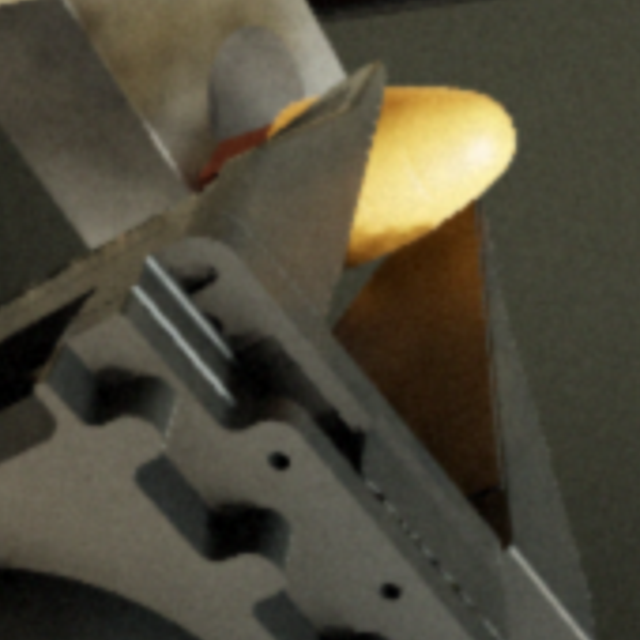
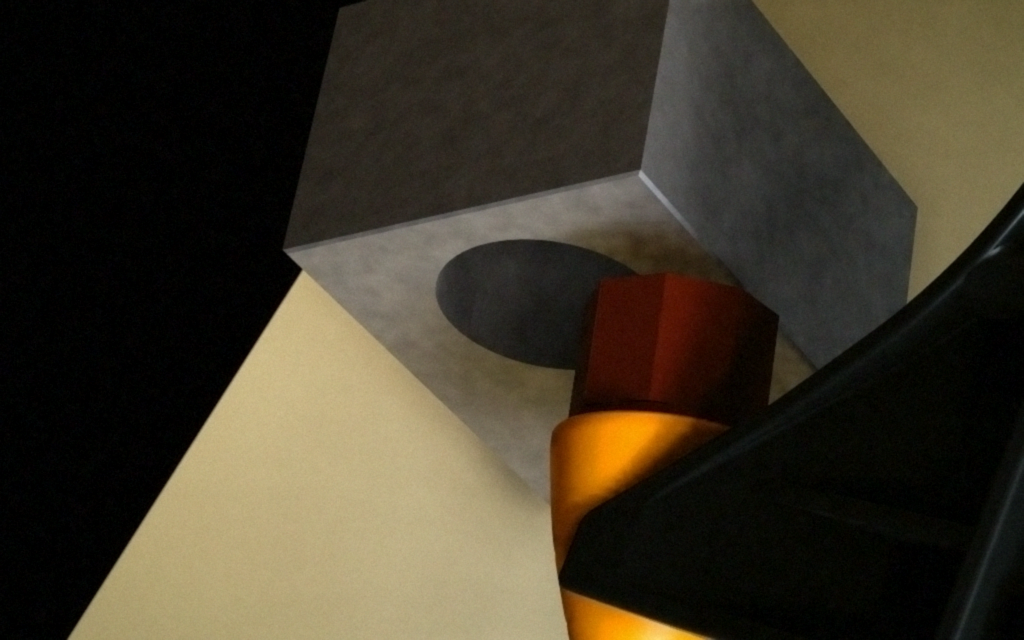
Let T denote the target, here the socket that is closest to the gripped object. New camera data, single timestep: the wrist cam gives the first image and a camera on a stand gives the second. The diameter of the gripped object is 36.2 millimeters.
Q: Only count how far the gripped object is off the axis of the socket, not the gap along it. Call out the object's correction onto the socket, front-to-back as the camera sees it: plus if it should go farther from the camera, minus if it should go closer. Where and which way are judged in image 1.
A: +19 mm

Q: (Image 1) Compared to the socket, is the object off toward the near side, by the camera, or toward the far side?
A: Toward the near side, 19 mm.

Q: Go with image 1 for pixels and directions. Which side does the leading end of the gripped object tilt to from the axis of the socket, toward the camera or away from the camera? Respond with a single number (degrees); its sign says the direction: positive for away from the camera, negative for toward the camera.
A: 4
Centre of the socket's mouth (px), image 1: [259, 101]
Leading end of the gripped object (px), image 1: [246, 206]
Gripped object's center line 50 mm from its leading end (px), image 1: [422, 150]
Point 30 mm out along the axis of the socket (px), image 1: [357, 94]
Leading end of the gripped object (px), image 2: [681, 306]
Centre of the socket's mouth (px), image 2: [550, 306]
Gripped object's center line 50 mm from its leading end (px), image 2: [645, 606]
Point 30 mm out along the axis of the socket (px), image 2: [523, 458]
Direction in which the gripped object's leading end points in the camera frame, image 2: [0.13, -0.94, 0.31]
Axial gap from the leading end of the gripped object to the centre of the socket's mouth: 10 mm
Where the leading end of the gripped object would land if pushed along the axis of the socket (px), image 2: [690, 254]
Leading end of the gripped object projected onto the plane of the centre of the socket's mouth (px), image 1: [213, 205]

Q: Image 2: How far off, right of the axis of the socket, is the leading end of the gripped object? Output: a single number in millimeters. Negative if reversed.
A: 21

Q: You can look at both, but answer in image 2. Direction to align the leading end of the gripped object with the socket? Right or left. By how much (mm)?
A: Left, 21 mm
